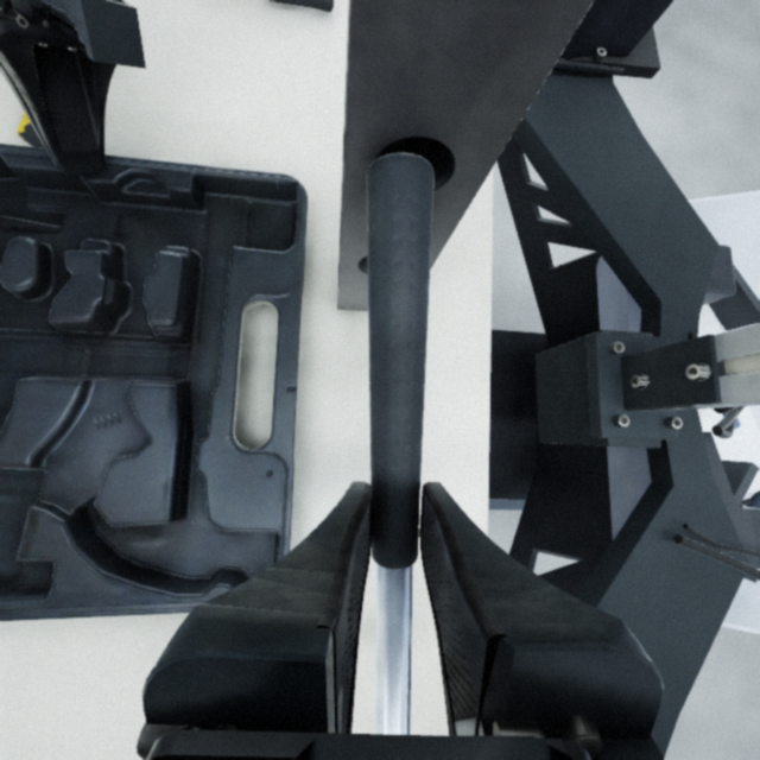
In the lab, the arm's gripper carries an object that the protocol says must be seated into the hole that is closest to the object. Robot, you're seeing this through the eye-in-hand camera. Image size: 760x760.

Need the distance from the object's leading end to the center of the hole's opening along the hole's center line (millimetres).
2 mm
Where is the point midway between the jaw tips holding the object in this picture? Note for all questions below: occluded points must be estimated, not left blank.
[396, 506]
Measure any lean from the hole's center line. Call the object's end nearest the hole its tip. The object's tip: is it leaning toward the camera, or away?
toward
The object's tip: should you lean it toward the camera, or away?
away
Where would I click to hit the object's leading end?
[400, 170]
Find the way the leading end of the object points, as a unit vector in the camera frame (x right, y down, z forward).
[0.02, -1.00, -0.03]
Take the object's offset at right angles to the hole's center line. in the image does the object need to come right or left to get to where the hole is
right
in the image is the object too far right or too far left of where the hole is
too far left
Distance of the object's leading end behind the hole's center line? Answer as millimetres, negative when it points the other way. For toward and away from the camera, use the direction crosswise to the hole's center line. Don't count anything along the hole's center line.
-3
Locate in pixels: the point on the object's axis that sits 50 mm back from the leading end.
[397, 321]
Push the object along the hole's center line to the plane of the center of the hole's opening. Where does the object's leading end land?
[400, 164]
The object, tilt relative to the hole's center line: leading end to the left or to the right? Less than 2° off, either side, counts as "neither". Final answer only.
neither
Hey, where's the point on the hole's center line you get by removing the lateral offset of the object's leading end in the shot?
[413, 175]
